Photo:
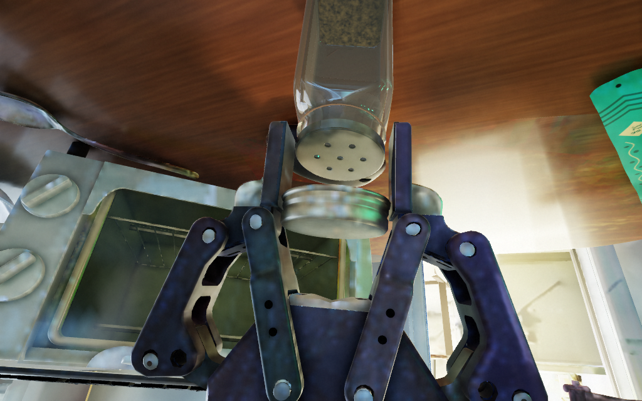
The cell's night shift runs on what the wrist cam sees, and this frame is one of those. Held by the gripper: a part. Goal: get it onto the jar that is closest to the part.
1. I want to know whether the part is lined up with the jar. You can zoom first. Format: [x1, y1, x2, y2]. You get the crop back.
[240, 80, 440, 280]
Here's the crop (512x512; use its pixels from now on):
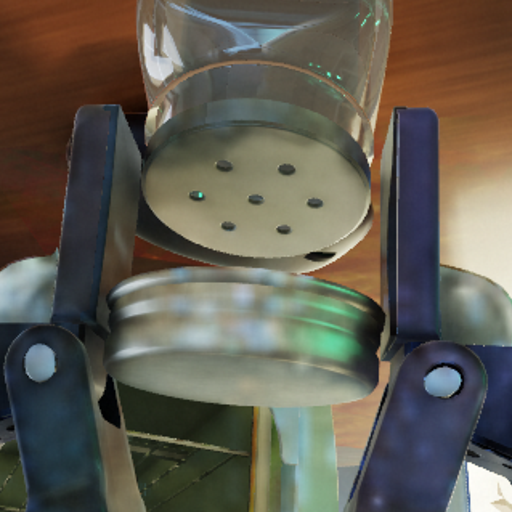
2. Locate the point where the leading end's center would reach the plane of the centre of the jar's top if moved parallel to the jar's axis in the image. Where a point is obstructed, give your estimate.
(252, 193)
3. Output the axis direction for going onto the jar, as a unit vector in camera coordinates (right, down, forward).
[0.06, -0.89, 0.45]
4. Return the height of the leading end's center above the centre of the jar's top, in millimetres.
24 mm
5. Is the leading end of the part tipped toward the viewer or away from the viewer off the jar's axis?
toward
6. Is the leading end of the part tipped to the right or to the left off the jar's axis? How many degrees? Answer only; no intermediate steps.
0°
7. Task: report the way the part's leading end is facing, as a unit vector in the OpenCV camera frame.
[0.06, -0.96, 0.27]
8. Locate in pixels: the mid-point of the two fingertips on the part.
(256, 120)
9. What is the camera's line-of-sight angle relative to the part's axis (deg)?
74°
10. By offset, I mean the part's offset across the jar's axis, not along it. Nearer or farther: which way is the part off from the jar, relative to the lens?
Nearer
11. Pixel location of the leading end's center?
(247, 312)
